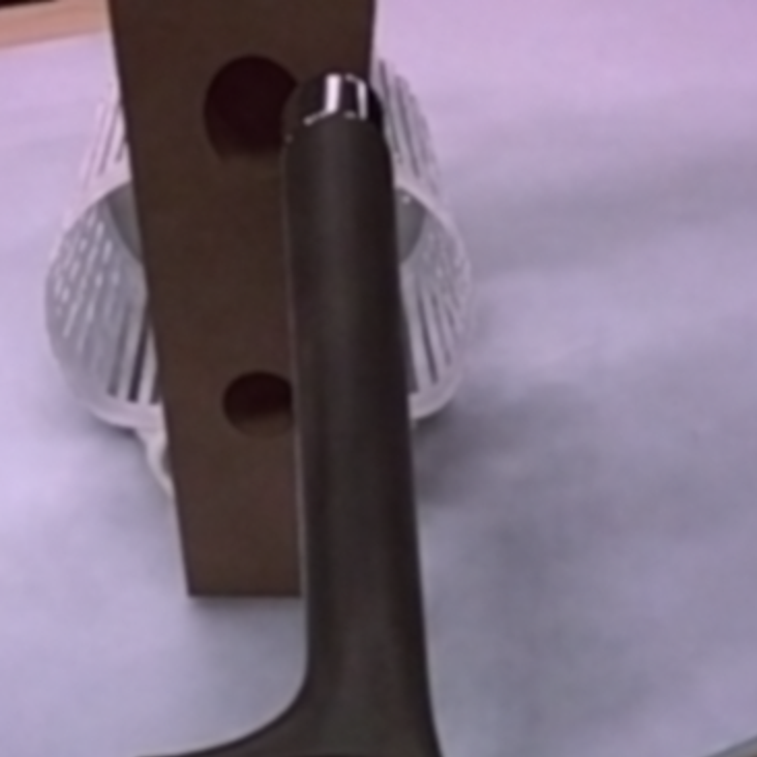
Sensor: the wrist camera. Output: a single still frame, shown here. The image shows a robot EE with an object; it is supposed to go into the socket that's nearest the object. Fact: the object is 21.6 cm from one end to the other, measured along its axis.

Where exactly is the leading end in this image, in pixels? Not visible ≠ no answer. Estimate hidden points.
(335, 121)

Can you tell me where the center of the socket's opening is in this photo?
(257, 120)

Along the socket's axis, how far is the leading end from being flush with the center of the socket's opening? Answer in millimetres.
20.3 mm

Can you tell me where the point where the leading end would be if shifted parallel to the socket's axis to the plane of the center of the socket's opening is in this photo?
(329, 61)

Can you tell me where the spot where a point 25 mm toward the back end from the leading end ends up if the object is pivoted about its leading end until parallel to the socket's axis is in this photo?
(342, 206)

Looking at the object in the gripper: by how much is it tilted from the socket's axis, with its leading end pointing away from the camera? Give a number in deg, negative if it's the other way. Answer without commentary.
-16

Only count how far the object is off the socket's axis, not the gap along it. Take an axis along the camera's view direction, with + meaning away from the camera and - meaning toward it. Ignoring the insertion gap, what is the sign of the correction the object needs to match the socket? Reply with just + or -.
+

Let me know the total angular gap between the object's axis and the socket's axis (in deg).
16
